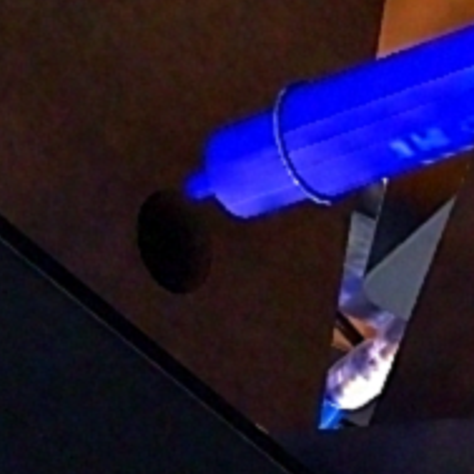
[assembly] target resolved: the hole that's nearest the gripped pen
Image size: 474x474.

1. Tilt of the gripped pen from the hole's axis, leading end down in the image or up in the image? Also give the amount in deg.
down, 1.3°
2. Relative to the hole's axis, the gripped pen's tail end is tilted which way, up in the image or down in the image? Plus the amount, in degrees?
up, 1.3°
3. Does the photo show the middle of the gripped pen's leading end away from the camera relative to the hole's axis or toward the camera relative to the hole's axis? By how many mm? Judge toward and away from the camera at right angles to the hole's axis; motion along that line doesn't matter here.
toward, 3 mm
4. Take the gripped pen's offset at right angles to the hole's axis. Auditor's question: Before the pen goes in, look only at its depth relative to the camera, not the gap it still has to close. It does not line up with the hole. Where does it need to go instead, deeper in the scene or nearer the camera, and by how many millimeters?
Deeper in the scene, 3 mm
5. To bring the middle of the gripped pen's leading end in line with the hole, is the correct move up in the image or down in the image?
down
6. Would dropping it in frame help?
Yes
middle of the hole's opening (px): (175, 241)
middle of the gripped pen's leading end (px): (188, 189)
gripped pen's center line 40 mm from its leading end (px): (448, 98)
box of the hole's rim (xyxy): [137, 189, 211, 294]
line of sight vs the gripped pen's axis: 51.1°
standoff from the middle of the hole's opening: 7 mm
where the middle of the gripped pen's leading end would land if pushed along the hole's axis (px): (145, 203)
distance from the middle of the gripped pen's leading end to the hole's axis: 7 mm
